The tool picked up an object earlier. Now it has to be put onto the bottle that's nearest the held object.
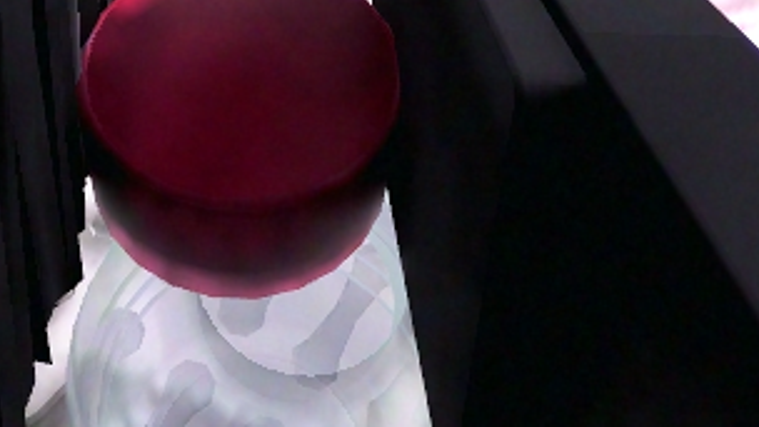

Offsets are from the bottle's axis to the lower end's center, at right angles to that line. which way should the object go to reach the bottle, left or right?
right

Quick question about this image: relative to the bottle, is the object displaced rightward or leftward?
It's displaced leftward.

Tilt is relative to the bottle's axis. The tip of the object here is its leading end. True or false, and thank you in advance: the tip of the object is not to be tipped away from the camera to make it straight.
False

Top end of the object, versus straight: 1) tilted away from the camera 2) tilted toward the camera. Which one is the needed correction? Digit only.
2

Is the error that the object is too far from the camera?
Yes

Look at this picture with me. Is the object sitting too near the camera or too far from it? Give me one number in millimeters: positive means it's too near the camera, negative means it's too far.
-1.2 mm
